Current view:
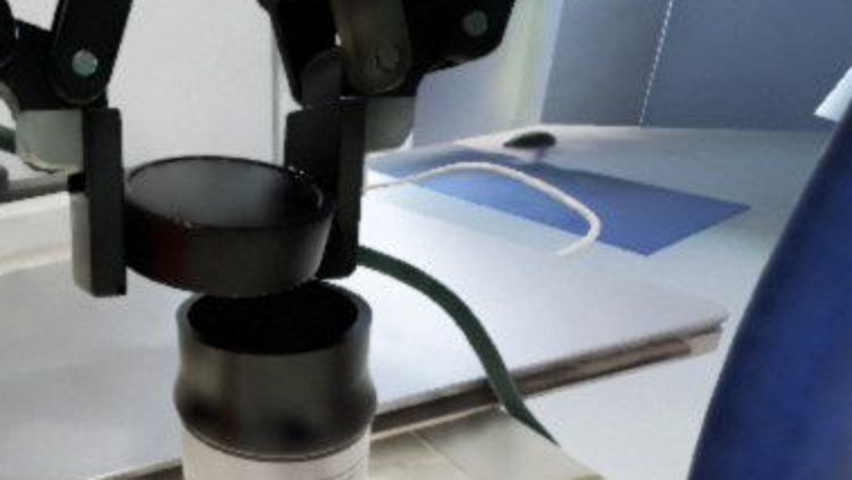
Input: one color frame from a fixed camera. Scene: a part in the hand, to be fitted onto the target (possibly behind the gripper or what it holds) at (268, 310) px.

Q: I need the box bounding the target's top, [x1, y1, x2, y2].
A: [175, 275, 372, 355]
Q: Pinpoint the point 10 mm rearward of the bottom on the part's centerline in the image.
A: (218, 204)
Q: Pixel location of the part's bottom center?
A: (211, 246)
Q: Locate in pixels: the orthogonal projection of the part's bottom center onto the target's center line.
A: (268, 250)
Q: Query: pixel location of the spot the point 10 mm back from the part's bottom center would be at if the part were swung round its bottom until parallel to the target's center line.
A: (209, 202)
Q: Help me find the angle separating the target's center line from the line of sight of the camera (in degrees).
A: 65
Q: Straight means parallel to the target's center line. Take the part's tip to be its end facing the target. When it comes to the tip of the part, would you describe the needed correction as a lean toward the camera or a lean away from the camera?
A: Toward
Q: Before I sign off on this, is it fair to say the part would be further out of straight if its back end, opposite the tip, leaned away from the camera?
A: No
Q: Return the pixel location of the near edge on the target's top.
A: (273, 355)
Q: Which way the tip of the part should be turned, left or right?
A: It should be turned to the right.
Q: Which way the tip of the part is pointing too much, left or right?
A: It points too much to the left.
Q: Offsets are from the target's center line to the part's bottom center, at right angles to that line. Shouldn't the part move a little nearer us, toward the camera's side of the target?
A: Yes
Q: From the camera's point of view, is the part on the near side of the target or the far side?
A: The far side.
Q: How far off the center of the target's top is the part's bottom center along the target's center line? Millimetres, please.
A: 13.9 mm
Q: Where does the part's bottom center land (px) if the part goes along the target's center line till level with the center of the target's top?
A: (213, 302)
